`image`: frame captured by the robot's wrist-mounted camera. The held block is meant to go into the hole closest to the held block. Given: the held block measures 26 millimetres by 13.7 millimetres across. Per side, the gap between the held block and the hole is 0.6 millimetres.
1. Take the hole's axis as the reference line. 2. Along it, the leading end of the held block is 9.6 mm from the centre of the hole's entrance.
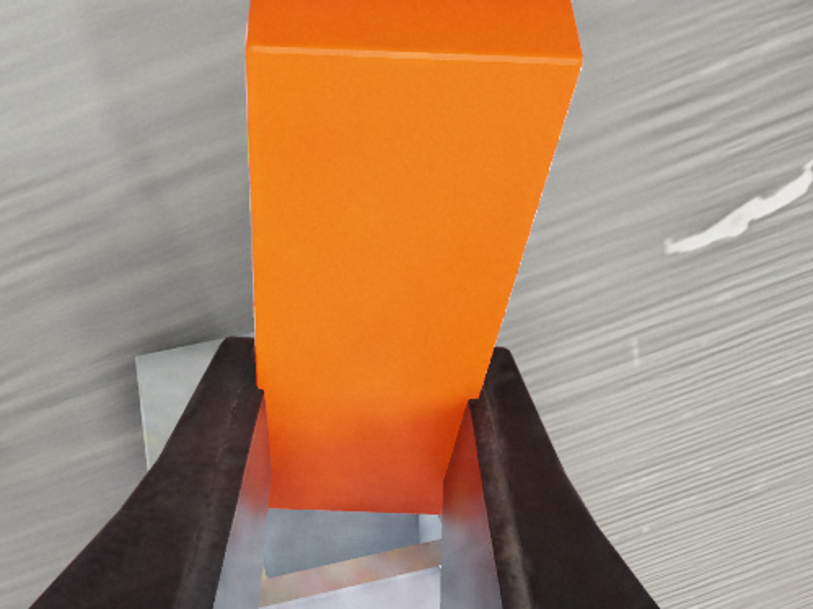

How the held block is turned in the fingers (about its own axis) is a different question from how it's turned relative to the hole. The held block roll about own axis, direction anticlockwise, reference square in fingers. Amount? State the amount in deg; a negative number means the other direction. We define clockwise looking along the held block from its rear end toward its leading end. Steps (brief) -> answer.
Across its leading end, its midline runs from (263, 467) to (440, 474)
Square in the fingers, that would run from (263, 464) to (440, 478)
So it's rolled about 3° anticlockwise
Final answer: 3

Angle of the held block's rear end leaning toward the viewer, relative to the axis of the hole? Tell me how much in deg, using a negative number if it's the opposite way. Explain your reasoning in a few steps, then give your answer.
If it were straight, the held block would be seen about 45° from end-on
It's seen about 30° from end-on
Its rear end leans 45 - 30 = 15° toward the viewer, so its leading end points away from the viewer
Final answer: 15

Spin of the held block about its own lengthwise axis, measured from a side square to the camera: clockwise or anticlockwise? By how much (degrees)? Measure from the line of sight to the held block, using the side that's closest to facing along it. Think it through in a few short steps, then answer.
Across its leading end, its midline runs from (263, 467) to (440, 474)
Square to the camera, that would run from (264, 459) to (440, 483)
So it's rolled about 6° anticlockwise
Final answer: Anticlockwise, 6°

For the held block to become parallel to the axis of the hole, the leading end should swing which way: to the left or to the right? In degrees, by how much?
Right, 6°

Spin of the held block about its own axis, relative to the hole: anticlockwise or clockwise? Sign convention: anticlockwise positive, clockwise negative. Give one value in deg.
-14

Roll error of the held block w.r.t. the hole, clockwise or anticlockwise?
Clockwise
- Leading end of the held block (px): (351, 471)
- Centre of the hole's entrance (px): (345, 521)
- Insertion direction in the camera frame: [0.10, 0.76, 0.64]
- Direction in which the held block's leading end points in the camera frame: [-0.02, 0.56, 0.83]
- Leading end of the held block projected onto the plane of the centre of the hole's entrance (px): (356, 515)
